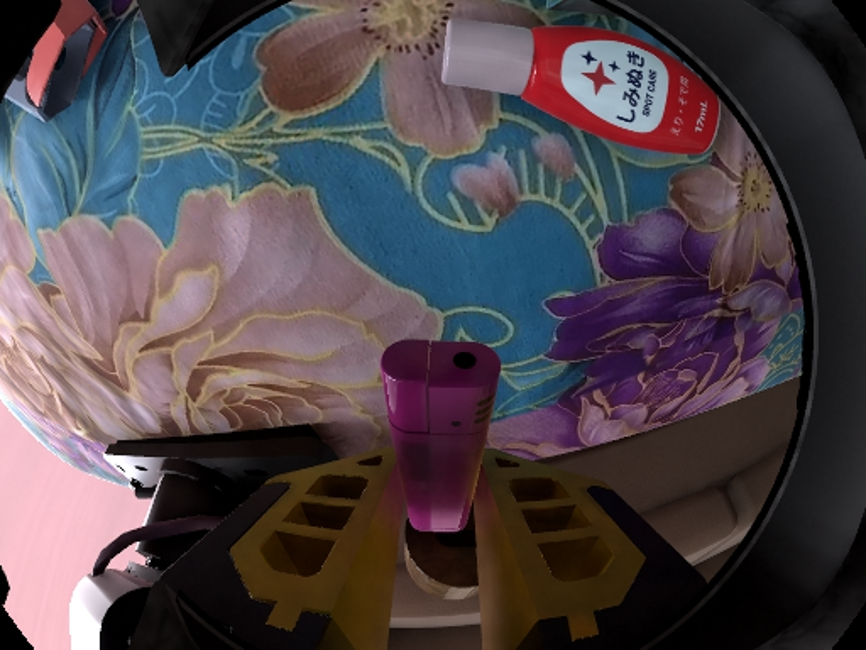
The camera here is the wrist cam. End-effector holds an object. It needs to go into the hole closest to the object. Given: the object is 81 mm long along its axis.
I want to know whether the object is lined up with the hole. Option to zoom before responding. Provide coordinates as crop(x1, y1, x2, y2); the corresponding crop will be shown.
crop(340, 370, 560, 590)
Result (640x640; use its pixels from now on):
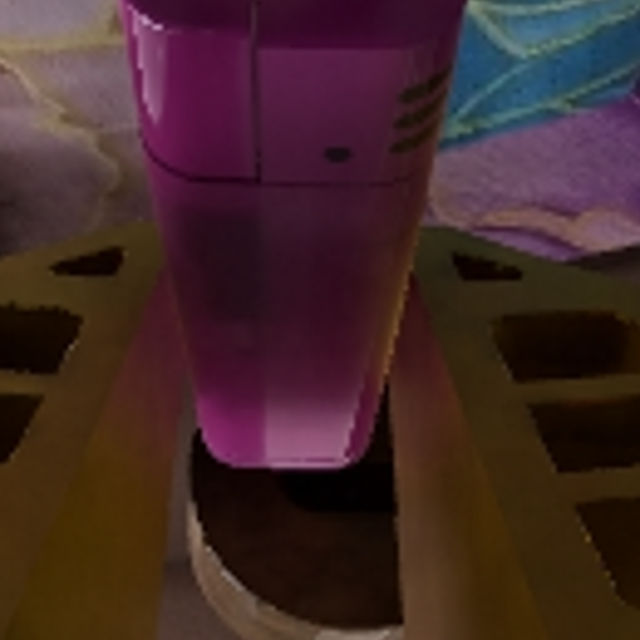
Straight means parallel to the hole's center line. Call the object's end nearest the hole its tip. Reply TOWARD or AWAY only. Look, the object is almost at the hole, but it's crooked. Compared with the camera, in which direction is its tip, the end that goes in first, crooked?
AWAY
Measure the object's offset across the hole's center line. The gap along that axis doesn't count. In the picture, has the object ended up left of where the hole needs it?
Yes
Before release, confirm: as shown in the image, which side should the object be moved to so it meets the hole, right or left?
Right
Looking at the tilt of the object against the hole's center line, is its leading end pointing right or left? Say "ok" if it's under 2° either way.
right
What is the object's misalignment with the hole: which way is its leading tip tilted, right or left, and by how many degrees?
Right, 3 degrees
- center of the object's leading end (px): [286, 430]
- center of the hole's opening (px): [358, 472]
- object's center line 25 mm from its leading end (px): [287, 354]
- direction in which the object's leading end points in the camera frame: [0.01, 0.76, 0.65]
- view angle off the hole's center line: 20°
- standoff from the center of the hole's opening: 0.0099 m
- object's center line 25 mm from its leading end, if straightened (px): [304, 345]
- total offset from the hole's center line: 0.0100 m
